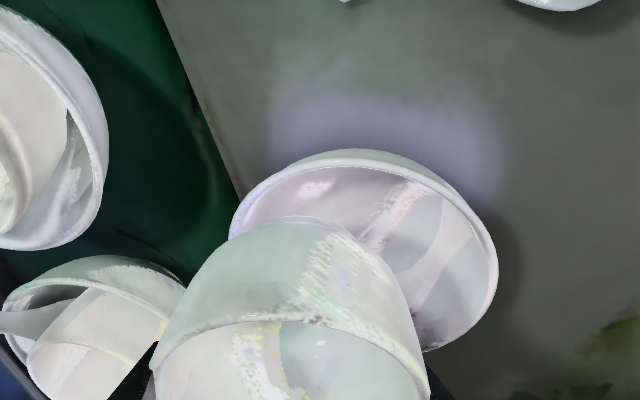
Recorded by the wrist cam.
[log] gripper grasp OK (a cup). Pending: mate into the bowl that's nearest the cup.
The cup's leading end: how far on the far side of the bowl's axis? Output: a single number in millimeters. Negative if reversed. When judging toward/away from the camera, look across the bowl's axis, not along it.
-3.3
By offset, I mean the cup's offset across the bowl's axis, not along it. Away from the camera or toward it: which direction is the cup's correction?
Away from the camera.
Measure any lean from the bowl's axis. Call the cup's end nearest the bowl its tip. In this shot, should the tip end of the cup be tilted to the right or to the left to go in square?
It should be tilted to the right.
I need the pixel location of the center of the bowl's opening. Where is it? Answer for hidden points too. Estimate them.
[357, 273]
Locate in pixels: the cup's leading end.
[302, 264]
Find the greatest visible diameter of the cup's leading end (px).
132 px
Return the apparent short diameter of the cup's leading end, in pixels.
94 px
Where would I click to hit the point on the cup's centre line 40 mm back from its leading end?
[290, 373]
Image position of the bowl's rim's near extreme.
[387, 172]
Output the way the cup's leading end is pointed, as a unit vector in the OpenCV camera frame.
[0.05, -0.62, 0.78]
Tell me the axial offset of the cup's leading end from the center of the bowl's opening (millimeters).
5.7 mm
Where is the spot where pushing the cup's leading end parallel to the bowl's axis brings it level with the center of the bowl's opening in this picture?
[306, 252]
